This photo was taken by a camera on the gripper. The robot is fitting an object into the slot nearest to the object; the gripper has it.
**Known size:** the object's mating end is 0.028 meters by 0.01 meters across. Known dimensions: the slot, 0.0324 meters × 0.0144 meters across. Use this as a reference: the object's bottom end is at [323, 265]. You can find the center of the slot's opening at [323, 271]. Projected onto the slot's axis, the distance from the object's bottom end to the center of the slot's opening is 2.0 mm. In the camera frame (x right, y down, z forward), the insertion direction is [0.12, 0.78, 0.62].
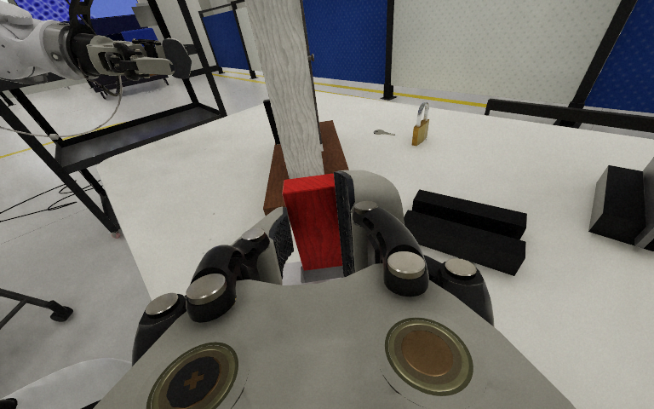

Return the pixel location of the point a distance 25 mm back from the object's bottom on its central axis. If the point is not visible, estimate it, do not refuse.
[319, 240]

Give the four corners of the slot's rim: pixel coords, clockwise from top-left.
[300, 266], [345, 259], [348, 276], [300, 283]

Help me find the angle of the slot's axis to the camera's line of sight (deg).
36.9

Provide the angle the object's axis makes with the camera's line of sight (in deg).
39.4

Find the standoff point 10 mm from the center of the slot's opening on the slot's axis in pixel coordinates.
[322, 261]

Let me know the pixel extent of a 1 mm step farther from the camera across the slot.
1.2

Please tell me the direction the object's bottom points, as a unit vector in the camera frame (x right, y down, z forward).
[0.11, 0.80, 0.60]

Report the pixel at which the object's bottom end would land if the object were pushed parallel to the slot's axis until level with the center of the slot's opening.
[323, 267]

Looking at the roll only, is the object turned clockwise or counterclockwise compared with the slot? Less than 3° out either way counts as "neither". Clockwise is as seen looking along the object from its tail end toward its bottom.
neither

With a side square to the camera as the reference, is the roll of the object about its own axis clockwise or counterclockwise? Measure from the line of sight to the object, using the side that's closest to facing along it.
Clockwise

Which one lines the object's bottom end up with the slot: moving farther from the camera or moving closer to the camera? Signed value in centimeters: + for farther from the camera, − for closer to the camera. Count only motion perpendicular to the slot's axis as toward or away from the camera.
-0.3

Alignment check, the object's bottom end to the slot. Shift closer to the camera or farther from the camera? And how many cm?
0.3 cm closer

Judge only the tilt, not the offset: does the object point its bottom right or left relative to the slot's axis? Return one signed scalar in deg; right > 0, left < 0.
-0.8

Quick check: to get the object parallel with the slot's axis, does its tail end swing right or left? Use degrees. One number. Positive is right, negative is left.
-0.8

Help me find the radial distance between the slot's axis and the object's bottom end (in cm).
0.3
